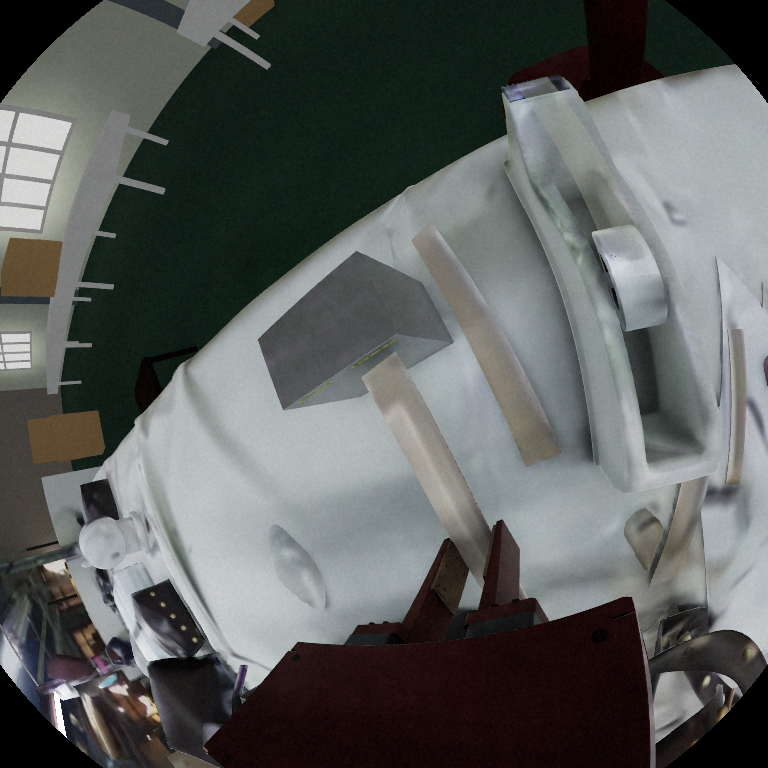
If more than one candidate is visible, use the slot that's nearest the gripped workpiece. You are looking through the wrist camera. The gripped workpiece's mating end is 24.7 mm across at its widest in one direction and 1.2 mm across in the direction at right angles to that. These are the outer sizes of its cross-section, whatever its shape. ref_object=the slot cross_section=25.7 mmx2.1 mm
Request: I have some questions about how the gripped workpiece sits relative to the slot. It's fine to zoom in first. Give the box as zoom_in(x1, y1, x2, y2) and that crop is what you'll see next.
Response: zoom_in(290, 280, 490, 480)
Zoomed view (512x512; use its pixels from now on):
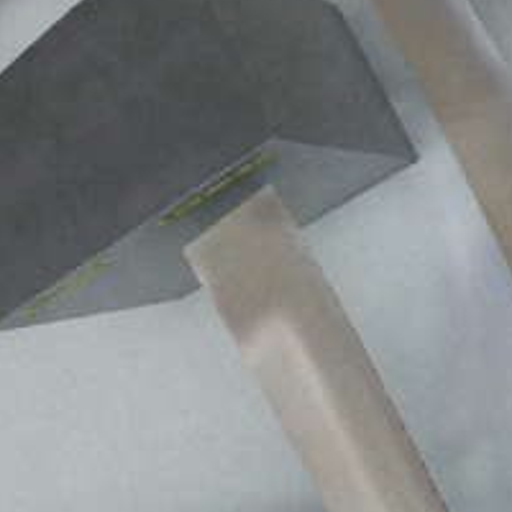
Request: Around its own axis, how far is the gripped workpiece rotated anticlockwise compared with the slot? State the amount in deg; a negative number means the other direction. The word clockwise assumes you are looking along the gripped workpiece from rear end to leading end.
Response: -2
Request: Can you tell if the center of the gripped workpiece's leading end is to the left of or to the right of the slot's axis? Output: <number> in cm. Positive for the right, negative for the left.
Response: 0.03
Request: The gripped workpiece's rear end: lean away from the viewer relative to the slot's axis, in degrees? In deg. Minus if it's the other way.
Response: 2
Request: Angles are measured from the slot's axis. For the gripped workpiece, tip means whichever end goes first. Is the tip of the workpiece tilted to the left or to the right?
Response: The tip is tilted to the left.
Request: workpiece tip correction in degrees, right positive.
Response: 5
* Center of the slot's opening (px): [211, 190]
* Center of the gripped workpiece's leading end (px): [224, 214]
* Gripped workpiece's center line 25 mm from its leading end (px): [285, 321]
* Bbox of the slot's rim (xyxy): [163, 159, 262, 220]
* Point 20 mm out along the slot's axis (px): [252, 278]
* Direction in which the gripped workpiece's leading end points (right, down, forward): [-0.49, -0.86, 0.13]
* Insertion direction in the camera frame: [-0.41, -0.89, 0.17]
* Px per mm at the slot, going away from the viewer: 1.3
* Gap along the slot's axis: 0.56 cm
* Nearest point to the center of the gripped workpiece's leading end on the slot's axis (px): [222, 214]
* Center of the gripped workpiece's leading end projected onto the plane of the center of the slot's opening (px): [213, 189]
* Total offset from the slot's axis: 0.03 cm
